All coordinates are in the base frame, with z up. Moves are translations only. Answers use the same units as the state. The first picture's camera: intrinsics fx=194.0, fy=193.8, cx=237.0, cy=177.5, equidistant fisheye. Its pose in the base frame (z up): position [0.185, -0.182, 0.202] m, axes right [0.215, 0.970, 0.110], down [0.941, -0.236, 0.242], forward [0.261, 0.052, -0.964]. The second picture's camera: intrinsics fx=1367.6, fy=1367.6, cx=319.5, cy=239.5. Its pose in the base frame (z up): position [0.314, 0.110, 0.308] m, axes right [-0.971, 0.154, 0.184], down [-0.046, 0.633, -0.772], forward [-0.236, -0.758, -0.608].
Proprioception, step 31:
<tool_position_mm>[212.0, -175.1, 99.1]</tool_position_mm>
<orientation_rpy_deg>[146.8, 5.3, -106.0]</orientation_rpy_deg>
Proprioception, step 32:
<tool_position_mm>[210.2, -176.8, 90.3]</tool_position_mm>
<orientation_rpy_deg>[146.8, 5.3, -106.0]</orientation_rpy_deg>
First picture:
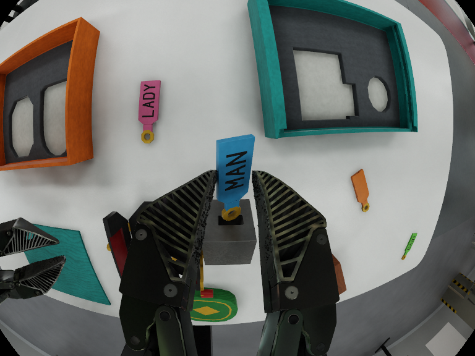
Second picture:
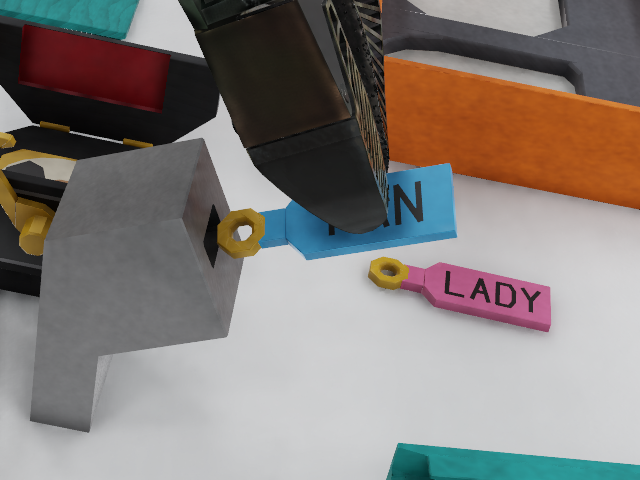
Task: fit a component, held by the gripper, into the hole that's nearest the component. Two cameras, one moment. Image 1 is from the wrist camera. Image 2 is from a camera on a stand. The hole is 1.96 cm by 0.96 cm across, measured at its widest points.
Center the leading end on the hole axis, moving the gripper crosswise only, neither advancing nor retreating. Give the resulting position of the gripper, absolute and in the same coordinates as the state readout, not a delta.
[210.3, -177.2, 90.8]
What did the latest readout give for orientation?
[146.8, 5.3, -106.0]
